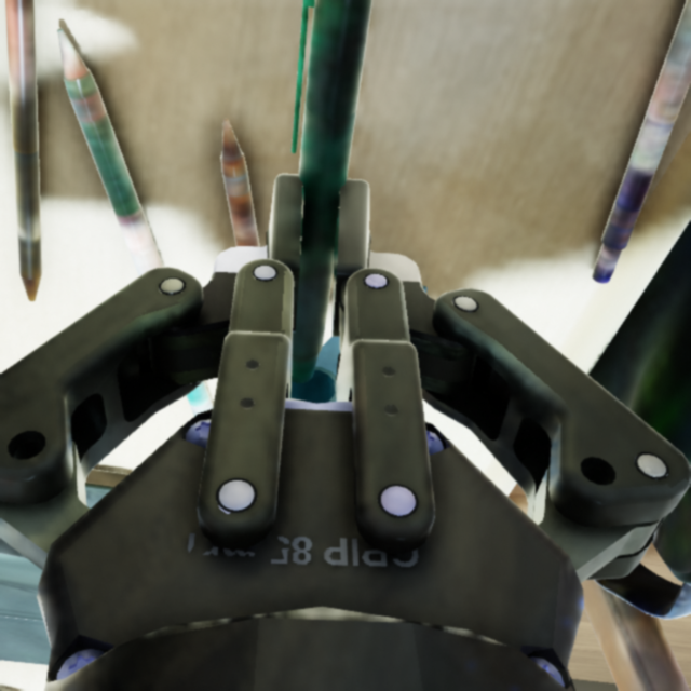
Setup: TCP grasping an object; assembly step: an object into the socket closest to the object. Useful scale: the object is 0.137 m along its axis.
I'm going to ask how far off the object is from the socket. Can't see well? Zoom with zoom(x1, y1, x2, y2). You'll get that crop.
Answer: zoom(200, 230, 410, 440)
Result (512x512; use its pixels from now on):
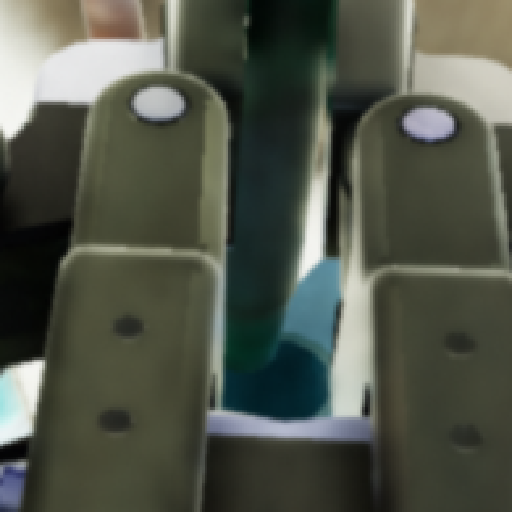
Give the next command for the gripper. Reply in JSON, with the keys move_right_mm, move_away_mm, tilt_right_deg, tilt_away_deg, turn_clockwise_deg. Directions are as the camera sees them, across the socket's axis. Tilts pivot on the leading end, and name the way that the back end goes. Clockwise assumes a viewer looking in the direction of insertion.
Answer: {"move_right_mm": 2.4, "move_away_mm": -4.1, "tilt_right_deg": -8, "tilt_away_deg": 6, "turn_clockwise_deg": 0}
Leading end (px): (243, 347)
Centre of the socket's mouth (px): (265, 386)
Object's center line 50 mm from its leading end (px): (276, 62)
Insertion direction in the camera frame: [0.03, 0.72, 0.69]
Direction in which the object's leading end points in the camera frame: [-0.12, 0.66, 0.74]
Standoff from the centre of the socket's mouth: 3.5 mm
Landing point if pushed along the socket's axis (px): (245, 365)
